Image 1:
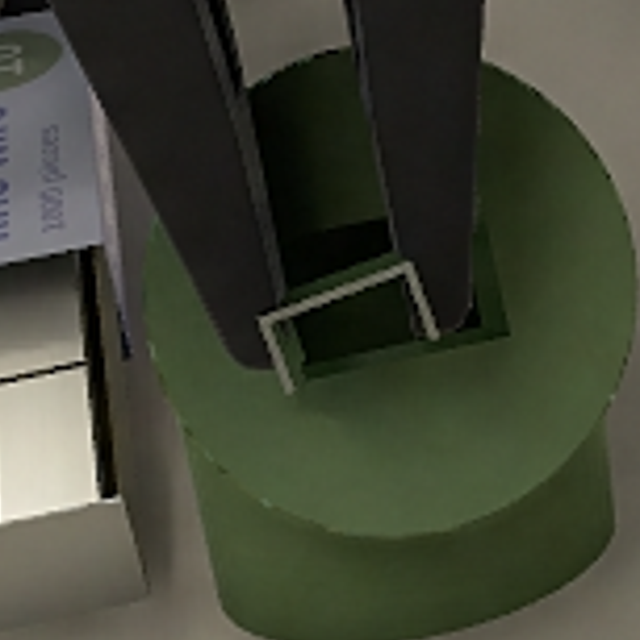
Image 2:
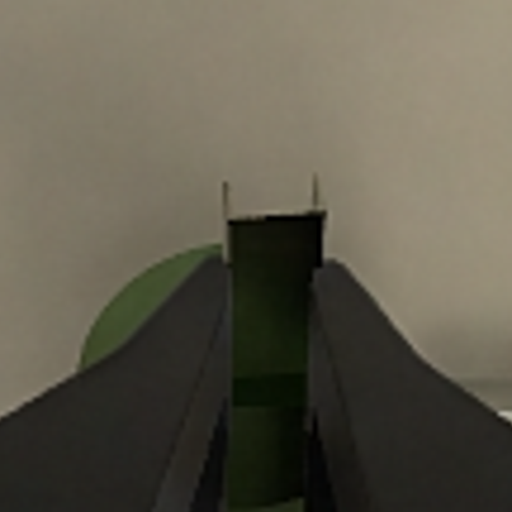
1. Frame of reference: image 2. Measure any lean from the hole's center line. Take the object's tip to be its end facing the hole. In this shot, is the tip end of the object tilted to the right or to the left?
It's tilted to the left.
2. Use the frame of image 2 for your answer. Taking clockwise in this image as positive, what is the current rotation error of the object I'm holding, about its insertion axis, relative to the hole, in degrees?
-9°
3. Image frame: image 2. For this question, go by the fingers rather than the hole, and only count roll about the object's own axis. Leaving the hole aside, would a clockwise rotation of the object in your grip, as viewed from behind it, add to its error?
No
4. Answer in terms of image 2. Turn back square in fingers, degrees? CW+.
+9°
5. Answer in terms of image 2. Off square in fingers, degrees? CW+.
-9°
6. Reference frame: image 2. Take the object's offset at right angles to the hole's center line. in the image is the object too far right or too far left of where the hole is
too far right
